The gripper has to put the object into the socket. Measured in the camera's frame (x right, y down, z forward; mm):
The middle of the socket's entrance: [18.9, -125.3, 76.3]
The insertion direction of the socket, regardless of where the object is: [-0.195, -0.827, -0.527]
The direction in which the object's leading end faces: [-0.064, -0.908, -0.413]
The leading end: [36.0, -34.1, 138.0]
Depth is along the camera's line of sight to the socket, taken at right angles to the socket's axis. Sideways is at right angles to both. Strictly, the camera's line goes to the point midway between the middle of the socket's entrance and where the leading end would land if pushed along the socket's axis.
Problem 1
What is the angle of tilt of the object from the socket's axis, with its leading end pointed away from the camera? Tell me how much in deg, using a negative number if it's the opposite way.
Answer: 9
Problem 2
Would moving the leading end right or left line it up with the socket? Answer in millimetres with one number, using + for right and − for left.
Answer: 5
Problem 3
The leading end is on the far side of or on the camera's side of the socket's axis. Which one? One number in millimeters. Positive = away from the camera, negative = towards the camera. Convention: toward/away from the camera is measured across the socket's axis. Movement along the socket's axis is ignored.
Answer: 2
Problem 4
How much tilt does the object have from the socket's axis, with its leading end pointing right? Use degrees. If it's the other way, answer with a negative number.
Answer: 6
